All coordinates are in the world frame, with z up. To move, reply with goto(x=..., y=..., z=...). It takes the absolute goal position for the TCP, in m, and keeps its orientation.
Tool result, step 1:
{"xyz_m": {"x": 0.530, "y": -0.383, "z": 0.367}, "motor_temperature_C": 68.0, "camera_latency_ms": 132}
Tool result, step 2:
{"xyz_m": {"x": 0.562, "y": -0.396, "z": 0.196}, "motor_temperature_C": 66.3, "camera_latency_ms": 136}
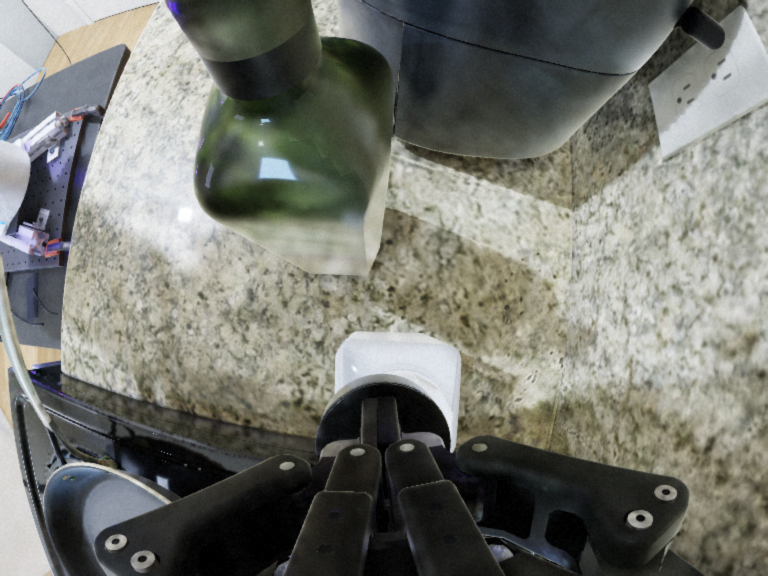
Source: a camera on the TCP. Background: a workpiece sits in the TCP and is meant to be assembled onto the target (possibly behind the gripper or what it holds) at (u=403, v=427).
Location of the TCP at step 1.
{"x": 0.530, "y": -0.383, "z": 0.367}
